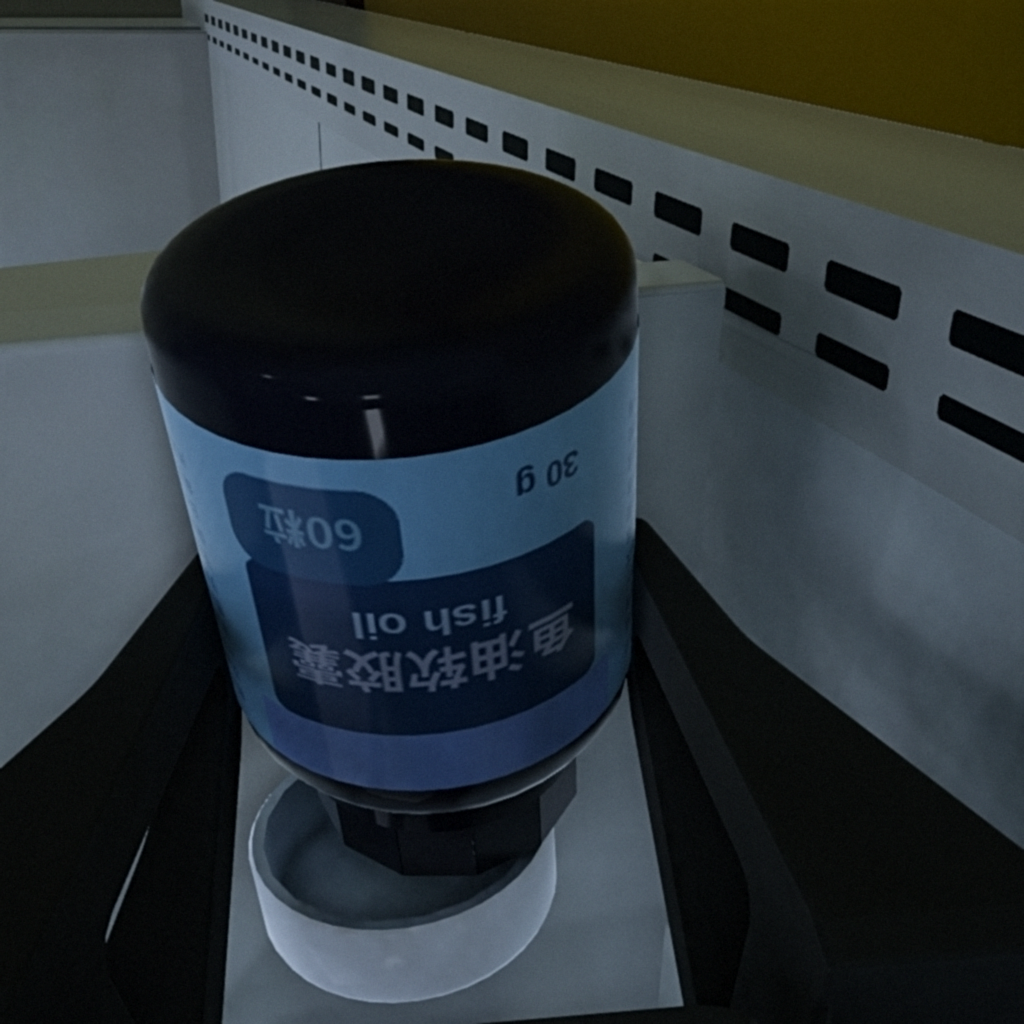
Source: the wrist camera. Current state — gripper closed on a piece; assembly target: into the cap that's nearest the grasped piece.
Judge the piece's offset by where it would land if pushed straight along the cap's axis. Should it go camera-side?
Yes.

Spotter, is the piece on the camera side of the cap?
No

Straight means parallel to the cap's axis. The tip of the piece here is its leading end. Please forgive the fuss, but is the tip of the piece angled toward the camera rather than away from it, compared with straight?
No

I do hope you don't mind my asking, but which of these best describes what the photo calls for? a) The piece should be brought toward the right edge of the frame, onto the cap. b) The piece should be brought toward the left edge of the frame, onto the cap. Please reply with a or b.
b

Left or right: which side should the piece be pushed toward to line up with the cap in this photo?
left
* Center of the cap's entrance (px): (401, 818)
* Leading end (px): (449, 769)
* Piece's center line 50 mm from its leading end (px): (416, 487)
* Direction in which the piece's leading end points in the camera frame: [0.05, 0.79, 0.61]
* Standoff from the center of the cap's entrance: 4 mm
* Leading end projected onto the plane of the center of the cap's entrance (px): (452, 793)
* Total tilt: 10.7°
